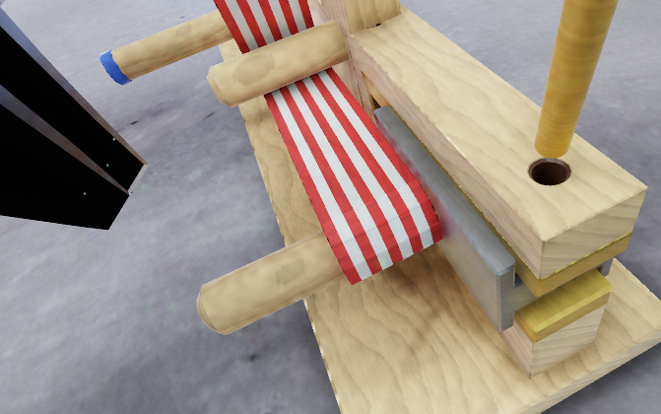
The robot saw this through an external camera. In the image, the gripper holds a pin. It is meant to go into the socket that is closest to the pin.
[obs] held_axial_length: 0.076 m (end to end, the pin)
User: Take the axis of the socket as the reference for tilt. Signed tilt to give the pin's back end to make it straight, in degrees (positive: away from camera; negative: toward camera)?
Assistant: +13.7°

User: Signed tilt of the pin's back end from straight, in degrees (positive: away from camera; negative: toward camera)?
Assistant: -13.7°

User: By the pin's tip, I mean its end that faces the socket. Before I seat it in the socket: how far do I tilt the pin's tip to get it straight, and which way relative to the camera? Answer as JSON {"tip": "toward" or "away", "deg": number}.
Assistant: {"tip": "toward", "deg": 13.7}

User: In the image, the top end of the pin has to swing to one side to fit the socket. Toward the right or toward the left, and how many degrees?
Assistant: Toward the left, 5.7°

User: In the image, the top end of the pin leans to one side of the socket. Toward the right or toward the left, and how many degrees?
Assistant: Toward the right, 5.7°

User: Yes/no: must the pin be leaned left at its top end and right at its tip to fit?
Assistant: yes
